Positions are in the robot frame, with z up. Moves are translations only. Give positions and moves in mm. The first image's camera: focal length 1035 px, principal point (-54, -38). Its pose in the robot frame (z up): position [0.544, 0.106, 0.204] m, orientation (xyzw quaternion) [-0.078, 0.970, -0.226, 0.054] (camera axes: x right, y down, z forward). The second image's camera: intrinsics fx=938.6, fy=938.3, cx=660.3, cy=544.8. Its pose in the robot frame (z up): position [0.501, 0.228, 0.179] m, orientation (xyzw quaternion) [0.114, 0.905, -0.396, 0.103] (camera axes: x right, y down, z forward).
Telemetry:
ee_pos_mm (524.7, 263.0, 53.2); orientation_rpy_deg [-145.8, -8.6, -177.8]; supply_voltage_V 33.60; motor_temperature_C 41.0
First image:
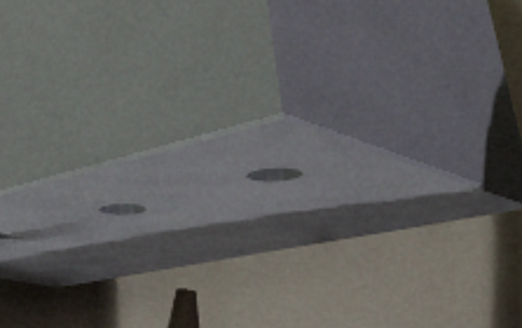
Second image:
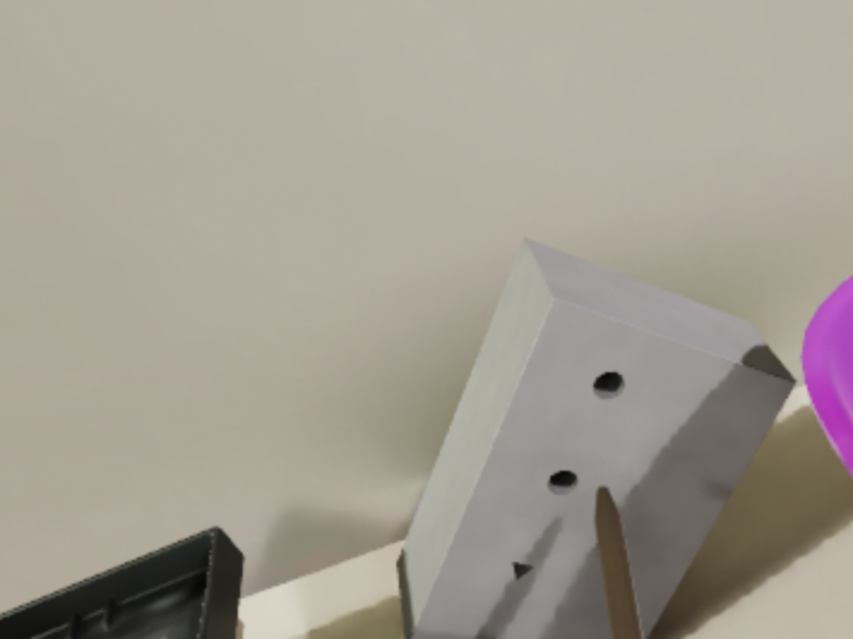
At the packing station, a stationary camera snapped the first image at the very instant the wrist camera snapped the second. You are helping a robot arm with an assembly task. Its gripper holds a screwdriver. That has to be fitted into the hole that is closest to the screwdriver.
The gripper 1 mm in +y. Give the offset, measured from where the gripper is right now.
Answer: (0.0, 1.0, 0.0)
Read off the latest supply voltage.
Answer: 33.60 V
